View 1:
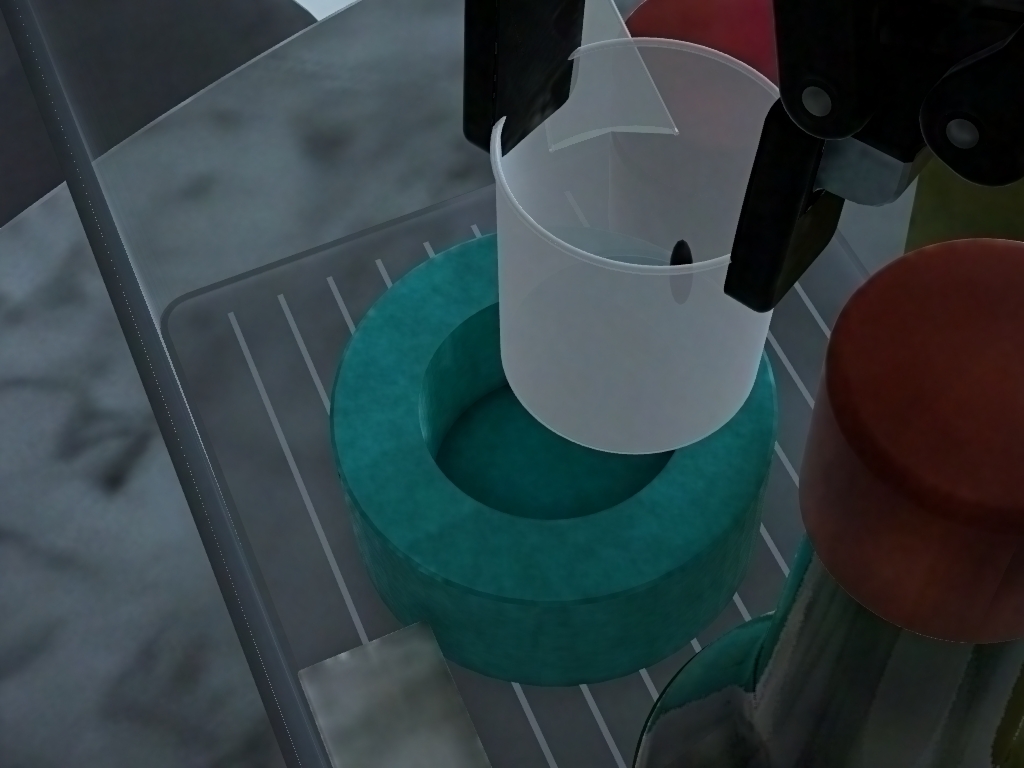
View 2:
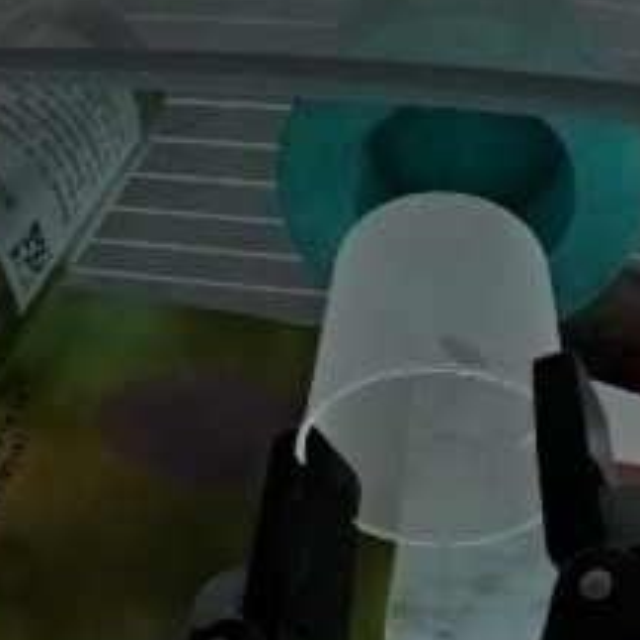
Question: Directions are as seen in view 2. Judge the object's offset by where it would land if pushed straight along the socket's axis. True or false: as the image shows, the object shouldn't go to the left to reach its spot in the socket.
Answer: True
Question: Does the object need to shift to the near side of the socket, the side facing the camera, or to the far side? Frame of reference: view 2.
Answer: near
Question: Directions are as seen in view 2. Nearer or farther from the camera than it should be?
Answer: farther
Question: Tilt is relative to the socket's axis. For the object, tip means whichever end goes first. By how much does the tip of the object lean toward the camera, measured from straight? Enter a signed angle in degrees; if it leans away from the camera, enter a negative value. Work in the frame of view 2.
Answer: 4.3°
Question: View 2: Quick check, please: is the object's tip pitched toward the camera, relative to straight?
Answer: Yes
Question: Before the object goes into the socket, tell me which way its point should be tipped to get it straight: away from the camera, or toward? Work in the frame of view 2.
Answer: Away
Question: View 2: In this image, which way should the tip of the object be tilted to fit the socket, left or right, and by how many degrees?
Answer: Right, 1.7 degrees
